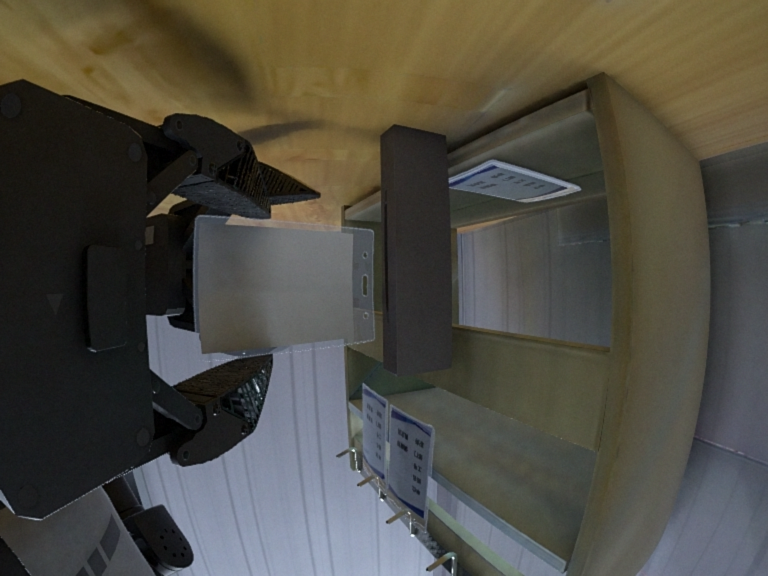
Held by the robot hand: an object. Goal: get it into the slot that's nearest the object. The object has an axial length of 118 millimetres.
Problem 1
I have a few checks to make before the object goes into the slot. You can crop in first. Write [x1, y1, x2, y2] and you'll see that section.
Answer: [130, 150, 450, 470]
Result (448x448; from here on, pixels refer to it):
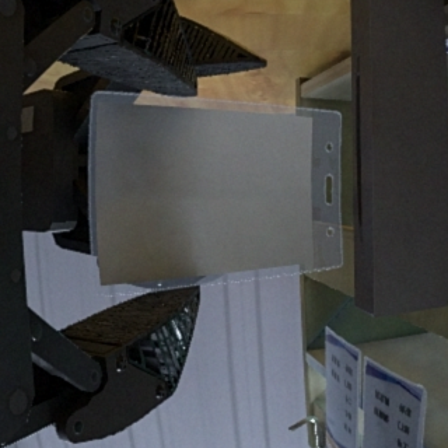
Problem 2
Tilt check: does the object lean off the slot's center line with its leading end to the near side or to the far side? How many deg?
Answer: Far side, 16°
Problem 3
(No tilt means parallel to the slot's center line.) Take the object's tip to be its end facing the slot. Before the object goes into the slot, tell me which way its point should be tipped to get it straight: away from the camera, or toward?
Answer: Toward
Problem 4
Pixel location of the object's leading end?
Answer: (341, 189)
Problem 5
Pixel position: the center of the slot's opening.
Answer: (358, 148)
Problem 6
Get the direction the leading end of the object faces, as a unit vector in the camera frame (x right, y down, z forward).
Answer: [0.75, -0.02, 0.66]
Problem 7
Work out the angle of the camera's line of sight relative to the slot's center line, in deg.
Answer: 64°
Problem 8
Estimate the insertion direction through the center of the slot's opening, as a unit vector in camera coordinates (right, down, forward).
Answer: [0.90, -0.02, 0.43]
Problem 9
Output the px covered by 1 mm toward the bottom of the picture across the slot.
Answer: 2.1
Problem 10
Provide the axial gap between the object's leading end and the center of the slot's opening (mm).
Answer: 8.8 mm
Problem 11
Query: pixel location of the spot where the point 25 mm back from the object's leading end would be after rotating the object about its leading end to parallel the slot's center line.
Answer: (291, 190)
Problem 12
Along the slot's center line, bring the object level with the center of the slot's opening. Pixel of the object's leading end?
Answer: (357, 189)
